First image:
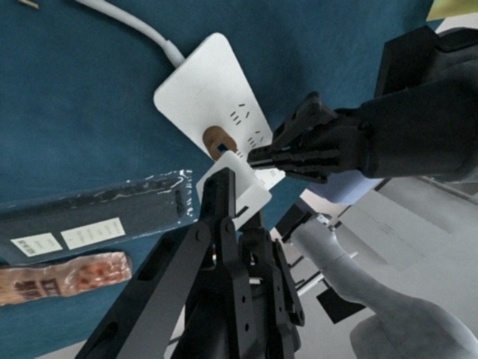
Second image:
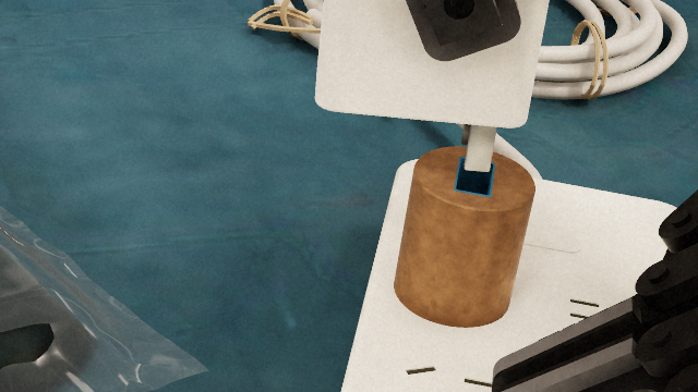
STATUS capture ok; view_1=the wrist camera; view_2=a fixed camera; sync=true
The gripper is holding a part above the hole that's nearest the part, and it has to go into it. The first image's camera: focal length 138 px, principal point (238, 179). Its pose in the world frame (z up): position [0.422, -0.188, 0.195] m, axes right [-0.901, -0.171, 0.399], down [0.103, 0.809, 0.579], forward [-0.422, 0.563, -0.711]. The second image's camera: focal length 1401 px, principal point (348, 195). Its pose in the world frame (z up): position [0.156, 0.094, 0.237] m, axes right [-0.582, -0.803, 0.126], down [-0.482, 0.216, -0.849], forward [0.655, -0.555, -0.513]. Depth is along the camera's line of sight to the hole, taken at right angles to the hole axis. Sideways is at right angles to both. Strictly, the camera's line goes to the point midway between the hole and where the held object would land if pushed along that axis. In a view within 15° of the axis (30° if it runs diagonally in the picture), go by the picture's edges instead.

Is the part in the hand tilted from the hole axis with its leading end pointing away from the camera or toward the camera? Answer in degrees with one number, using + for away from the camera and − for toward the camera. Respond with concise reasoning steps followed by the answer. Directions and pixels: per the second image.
If it were straight, the part would be seen about 62° from end-on
It's seen about 61° from end-on
Its tail end leans 62 - 61 = 1° toward the camera, so its leading end points away from the camera
So: +1

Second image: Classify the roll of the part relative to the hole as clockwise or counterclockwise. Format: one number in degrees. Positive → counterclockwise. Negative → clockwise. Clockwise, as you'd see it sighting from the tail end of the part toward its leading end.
+8

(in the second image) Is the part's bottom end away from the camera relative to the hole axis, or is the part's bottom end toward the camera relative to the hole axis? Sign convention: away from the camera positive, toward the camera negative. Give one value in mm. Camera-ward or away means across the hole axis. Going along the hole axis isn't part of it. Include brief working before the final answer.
The second image: leading end at (474, 157), hole at (475, 176)
The first image: leading end at (226, 155), hole at (223, 150)
Let g be the gap along the axis, d the offset away from the second image's camera, and s the offset to the right in the second image
s ≈ -0.9 mm
In the second image it looks 4.6 mm out along the axis: 0.87 g + 0.49 d = 4.6
In the first image it looks 5.5 mm out along the axis: 0.52 g - 0.85 d - 0.06 s = 5.5
Solving: g = 6.6 mm, d = -2.4 mm
So: -2.4
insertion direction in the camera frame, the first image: [-0.40, -0.58, 0.71]
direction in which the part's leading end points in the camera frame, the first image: [-0.38, -0.60, 0.70]
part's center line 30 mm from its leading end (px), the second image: (493, 47)
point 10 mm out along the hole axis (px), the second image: (481, 141)
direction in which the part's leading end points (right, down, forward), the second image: [-0.10, 0.85, 0.52]
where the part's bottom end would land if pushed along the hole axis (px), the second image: (470, 180)
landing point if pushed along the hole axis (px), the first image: (224, 152)
